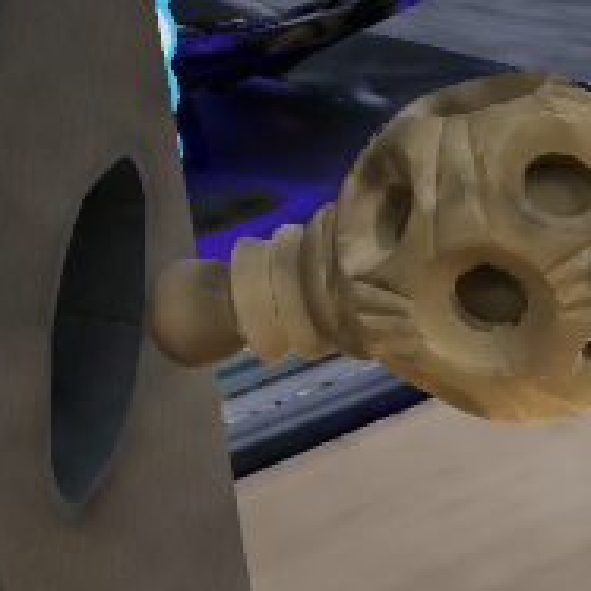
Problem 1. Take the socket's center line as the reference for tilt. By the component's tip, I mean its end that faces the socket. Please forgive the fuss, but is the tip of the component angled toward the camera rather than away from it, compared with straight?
No
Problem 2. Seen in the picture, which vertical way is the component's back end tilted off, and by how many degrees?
Up, 19°
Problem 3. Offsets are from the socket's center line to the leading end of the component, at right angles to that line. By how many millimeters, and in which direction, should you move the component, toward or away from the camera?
2.4 mm toward the camera
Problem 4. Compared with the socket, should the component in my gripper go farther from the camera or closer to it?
It should go closer to the camera.
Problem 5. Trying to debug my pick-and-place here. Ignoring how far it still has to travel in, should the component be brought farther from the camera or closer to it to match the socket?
Closer
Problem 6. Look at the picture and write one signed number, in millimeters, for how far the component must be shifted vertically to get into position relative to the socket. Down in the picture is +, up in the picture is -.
+0.8 mm
